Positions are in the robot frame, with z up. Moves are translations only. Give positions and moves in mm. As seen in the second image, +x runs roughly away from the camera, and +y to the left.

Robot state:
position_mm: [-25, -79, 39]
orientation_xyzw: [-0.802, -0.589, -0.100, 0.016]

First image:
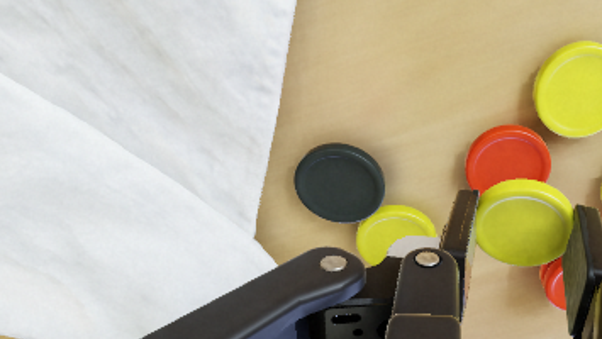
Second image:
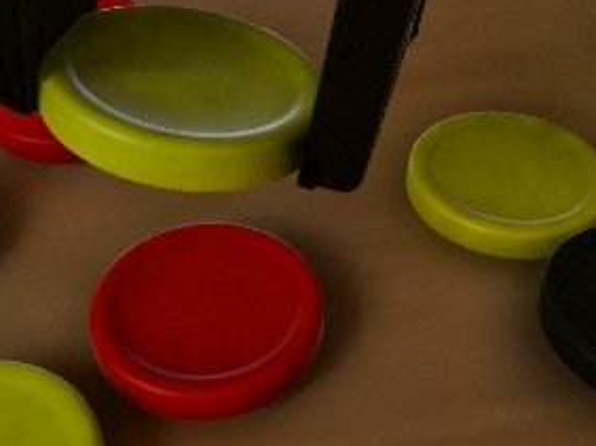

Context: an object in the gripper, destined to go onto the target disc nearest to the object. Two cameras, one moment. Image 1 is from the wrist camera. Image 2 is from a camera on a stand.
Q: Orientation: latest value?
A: [-0.802, -0.589, -0.100, 0.016]

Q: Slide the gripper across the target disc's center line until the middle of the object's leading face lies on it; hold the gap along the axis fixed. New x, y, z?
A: [-25, -80, 39]
